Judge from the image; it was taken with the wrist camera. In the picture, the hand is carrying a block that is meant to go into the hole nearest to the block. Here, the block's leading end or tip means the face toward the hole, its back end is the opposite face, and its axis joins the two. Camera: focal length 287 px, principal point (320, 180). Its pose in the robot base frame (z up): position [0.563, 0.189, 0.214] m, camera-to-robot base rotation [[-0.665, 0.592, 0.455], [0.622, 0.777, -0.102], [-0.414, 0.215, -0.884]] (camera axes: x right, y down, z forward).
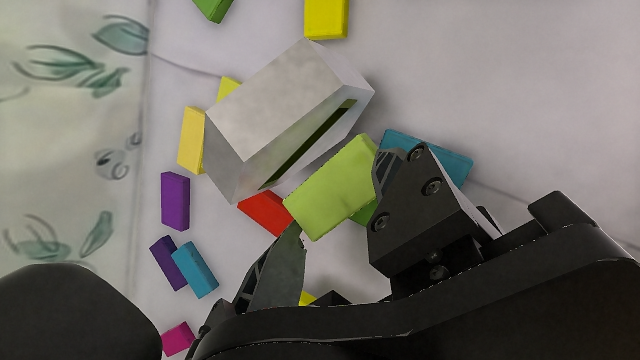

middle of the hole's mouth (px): (304, 148)
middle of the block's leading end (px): (320, 168)
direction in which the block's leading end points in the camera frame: [-0.62, -0.78, 0.08]
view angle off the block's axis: 84°
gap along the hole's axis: 15.3 mm
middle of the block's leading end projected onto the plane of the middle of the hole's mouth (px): (303, 147)

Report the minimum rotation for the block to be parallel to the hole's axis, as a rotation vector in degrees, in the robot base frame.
[1, 0, 1]

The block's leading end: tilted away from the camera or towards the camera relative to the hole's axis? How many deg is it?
2° towards

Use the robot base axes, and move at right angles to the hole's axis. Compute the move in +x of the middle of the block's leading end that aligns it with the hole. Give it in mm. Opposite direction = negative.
1.2

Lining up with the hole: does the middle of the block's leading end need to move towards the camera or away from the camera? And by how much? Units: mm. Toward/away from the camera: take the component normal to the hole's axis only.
Can't tell exactly from this view: somewhere between 1.0 mm towards and 11.0 mm away. I'd look again from closer, or from another side.

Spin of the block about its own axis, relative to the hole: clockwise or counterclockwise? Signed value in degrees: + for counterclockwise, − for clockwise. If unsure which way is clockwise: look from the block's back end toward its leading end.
-1

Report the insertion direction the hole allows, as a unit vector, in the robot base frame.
[0.00, -1.00, 0.00]
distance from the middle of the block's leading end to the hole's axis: 2.9 mm
